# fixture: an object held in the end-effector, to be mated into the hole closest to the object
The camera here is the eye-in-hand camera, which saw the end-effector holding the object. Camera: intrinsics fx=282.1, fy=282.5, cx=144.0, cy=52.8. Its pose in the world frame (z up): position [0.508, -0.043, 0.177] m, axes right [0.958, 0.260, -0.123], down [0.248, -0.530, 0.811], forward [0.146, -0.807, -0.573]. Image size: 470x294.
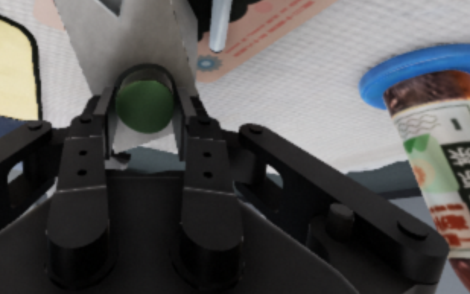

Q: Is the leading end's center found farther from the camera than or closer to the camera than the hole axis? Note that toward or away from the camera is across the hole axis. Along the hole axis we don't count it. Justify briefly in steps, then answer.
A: Leading end at (146, 92), hole at (145, 93)
Gap along the axis ≈ 2.8 mm
Pushed straight in, it lands at (146, 91)
Its miss has a component of 2.6 px closer to the camera
Scale that way ≈ 1.62 px/mm
Offset = 2.6 / 1.62 = 1.6 mm
Answer: closer
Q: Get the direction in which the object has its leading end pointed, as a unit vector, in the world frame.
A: [0.09, -0.64, -0.77]
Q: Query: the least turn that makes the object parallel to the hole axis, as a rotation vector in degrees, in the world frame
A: [-2, 4, -3]
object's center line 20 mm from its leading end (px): (146, 108)
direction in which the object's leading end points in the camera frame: [0.01, -0.26, 0.96]
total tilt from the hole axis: 6 degrees
